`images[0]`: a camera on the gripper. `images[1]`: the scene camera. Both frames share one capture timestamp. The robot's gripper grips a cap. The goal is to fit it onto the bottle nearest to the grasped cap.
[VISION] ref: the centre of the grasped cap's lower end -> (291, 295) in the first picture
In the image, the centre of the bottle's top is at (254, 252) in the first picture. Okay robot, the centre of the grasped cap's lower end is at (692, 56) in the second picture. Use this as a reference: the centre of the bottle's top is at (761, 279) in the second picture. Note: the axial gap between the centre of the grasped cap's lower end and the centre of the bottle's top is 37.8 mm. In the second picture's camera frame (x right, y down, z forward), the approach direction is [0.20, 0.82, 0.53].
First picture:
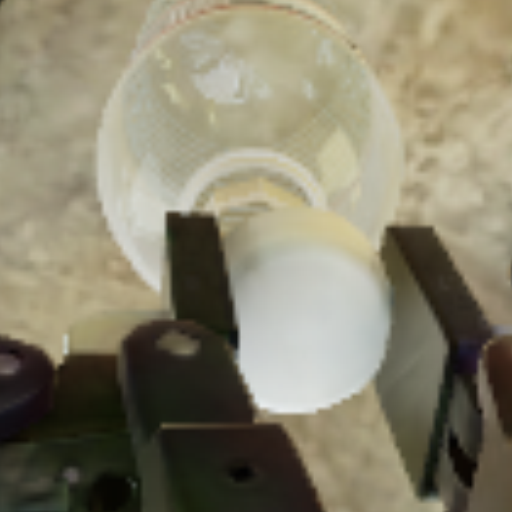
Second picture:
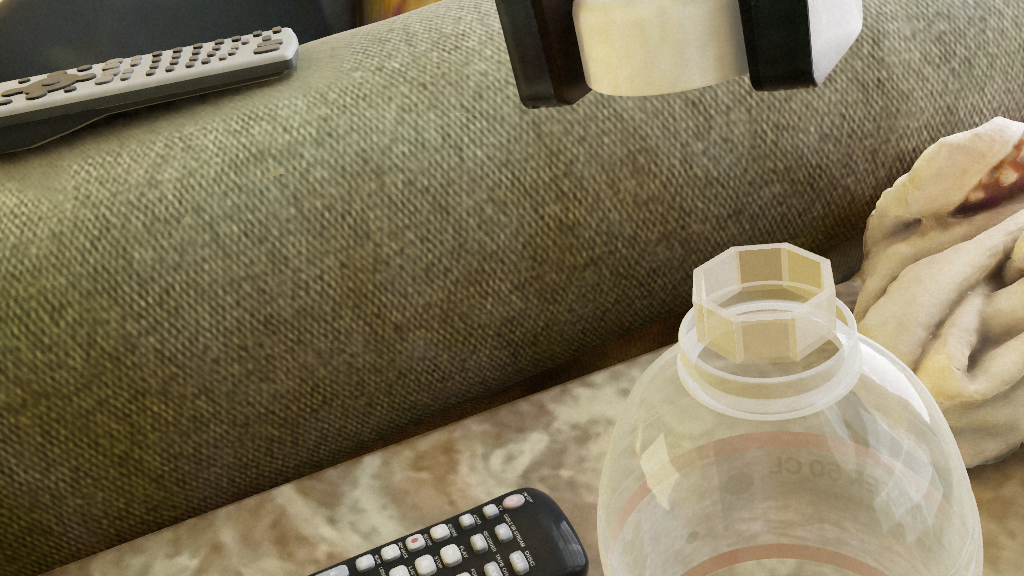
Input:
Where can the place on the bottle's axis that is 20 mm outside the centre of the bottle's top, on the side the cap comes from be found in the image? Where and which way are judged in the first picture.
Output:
(256, 297)

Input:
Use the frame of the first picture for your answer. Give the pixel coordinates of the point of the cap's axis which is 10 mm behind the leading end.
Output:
(301, 328)

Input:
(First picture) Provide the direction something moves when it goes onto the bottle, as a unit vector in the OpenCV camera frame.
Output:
[0.12, -0.34, 0.93]

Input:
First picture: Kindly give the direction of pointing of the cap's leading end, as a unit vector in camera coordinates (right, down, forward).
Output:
[0.02, -0.39, 0.92]

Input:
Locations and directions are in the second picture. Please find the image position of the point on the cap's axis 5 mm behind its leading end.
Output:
(685, 17)

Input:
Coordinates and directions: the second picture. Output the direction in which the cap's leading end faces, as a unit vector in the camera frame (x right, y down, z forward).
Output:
[0.26, 0.86, 0.44]

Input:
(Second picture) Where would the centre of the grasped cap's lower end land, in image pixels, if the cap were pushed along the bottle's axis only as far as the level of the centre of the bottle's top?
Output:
(718, 305)

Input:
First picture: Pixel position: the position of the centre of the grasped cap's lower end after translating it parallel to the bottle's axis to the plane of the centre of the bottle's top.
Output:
(281, 210)

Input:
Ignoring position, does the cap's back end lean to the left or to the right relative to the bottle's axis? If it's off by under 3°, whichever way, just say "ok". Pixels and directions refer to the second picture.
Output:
Left

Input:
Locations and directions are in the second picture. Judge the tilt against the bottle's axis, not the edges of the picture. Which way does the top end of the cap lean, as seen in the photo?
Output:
Left

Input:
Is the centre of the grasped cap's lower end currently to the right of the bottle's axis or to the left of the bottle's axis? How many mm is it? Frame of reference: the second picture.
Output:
Left, 6.5 mm

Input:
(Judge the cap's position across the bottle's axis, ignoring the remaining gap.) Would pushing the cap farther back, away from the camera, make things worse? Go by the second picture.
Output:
No

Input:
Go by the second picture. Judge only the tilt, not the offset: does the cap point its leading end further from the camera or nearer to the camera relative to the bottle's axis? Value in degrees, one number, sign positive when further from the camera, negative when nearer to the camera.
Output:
-4.8

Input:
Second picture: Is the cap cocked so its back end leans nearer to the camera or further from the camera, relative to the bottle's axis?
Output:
Further
